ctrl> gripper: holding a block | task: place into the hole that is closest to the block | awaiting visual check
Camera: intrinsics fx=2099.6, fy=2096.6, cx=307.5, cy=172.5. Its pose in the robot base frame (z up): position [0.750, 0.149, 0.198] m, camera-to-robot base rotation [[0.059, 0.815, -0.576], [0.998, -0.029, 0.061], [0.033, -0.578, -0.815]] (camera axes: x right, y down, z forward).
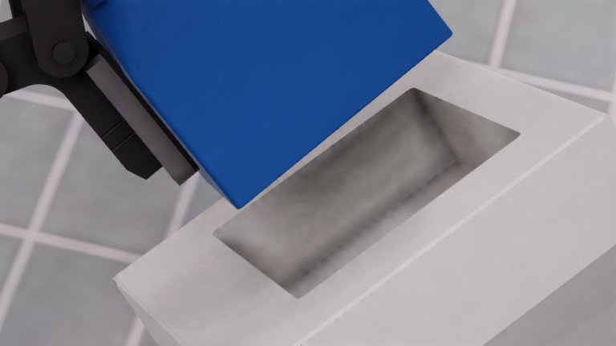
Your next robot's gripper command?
Swing the block's tail end 7° right and 11° closer to the camera, pivoting on its leading end. Turn it 5° counterclockwise, as seen from its tail end. Move the block 2.1 mm left and 4.1 mm farther from the camera. Then slide it straight in.

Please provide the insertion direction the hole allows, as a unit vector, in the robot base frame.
[0.46, 0.50, -0.74]

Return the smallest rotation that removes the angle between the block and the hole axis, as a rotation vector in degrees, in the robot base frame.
[-9, 9, 0]

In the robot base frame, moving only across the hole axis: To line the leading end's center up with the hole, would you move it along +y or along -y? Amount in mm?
-y, 2.2 mm

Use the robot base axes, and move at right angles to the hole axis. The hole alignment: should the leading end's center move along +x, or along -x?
-x

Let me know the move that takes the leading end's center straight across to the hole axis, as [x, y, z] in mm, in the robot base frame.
[-2.6, -2.2, -3.1]

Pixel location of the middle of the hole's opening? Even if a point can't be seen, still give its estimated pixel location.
[359, 186]

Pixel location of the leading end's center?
[323, 112]

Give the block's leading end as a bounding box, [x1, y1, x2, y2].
[206, 25, 455, 211]

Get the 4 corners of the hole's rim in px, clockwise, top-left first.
[210, 233], [412, 86], [522, 133], [298, 300]

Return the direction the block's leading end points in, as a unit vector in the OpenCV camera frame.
[0.62, 0.77, 0.18]

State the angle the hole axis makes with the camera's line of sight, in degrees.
68°

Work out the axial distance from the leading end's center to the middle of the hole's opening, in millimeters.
22.5 mm

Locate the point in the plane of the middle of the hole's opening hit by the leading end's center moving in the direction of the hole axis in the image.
[370, 187]

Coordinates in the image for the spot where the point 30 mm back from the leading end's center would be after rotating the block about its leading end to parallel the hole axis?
[259, 7]

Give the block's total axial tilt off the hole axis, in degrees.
13°
